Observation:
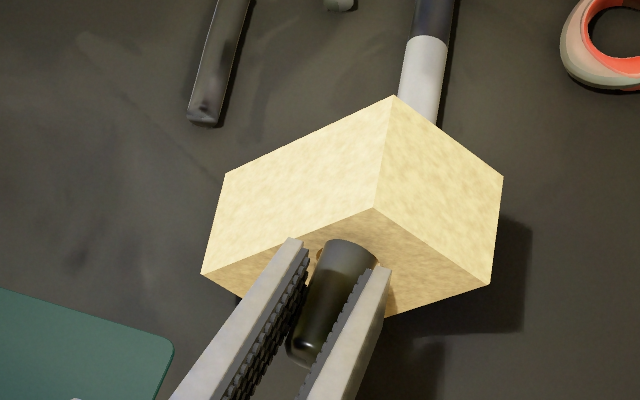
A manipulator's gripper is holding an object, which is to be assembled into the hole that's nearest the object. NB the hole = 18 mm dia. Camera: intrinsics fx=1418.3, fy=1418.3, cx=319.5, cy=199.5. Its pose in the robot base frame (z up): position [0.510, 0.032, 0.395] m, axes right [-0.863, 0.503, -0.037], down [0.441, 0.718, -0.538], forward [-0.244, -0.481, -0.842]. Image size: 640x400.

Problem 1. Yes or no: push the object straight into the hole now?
No. Swing the object's back end 11° to the right and 3° toward the viewer, pivoting on its leading end. Shift the object 7.5 mm away from the viewer. Then guide it straight in.
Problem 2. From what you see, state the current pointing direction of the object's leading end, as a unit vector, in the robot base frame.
[-0.78, -0.62, 0.02]
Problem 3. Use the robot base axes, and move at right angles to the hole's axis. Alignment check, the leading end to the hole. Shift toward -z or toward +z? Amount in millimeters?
-z, 7.5 mm
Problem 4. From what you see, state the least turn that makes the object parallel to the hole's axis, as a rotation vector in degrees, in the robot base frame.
[1, -1, 11]
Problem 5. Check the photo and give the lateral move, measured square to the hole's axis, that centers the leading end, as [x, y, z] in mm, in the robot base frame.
[0.9, -0.8, -7.5]
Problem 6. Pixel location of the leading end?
[350, 255]
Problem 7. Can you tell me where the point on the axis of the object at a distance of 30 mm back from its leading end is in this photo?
[310, 348]
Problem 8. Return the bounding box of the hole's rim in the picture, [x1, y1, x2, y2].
[316, 244, 380, 278]
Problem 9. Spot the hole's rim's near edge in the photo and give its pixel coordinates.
[351, 245]
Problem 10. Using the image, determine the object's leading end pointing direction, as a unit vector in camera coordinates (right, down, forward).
[0.36, -0.80, 0.47]
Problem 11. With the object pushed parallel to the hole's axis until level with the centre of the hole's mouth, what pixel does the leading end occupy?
[351, 248]
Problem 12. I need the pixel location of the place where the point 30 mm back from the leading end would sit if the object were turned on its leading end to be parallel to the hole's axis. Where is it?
[331, 352]
